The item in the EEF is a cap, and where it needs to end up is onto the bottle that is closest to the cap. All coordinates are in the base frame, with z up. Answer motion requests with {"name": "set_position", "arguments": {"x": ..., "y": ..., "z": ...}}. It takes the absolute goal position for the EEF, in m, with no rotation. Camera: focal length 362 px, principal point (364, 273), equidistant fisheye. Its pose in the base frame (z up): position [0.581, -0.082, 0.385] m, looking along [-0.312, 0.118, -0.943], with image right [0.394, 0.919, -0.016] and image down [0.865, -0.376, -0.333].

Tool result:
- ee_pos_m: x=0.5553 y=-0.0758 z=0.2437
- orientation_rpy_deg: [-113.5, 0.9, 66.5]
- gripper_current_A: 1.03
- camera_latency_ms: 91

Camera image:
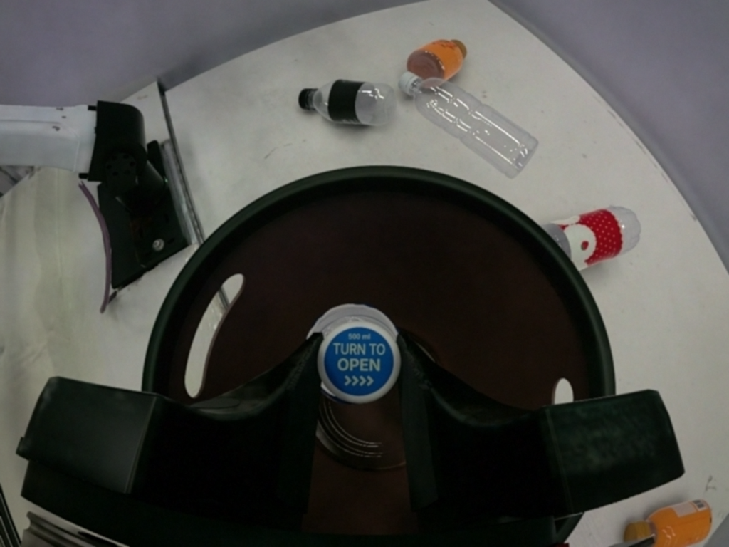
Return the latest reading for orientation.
[-113.5, 0.9, 66.5]
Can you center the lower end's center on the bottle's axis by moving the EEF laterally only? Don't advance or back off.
{"name": "set_position", "arguments": {"x": 0.5415, "y": -0.0757, "z": 0.2437}}
